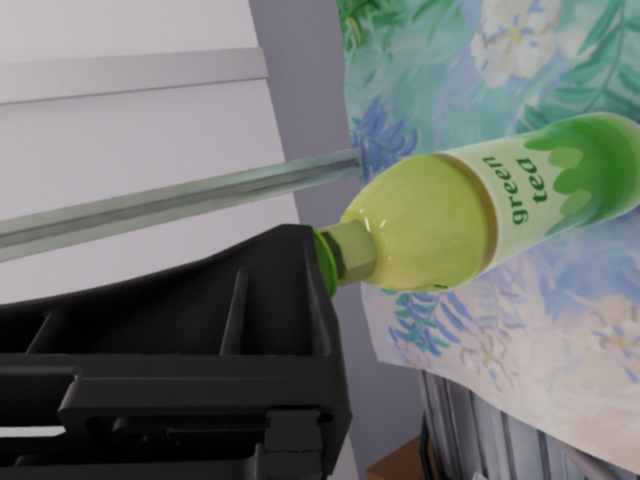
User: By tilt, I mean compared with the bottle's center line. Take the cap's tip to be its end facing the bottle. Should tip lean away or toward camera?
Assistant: toward
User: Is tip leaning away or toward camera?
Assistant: away
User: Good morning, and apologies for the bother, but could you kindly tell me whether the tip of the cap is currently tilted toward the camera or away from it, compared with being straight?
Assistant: Away
